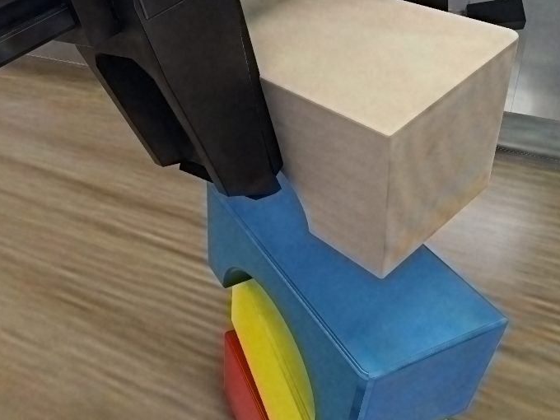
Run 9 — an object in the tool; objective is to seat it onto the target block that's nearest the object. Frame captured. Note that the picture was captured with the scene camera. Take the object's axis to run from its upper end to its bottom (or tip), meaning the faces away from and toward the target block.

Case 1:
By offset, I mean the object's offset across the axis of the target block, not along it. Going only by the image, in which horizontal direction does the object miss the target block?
Leftward
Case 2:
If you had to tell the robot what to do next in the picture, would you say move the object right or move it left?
I'd say move it right.
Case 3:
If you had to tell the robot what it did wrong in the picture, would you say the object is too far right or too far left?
I'd say it's too far left.
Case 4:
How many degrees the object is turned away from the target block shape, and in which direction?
14° counterclockwise
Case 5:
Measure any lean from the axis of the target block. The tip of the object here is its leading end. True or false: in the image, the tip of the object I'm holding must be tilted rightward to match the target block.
False
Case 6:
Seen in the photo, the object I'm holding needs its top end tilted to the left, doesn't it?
No
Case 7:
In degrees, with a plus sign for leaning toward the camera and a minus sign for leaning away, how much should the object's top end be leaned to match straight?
-5°
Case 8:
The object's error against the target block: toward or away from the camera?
Away
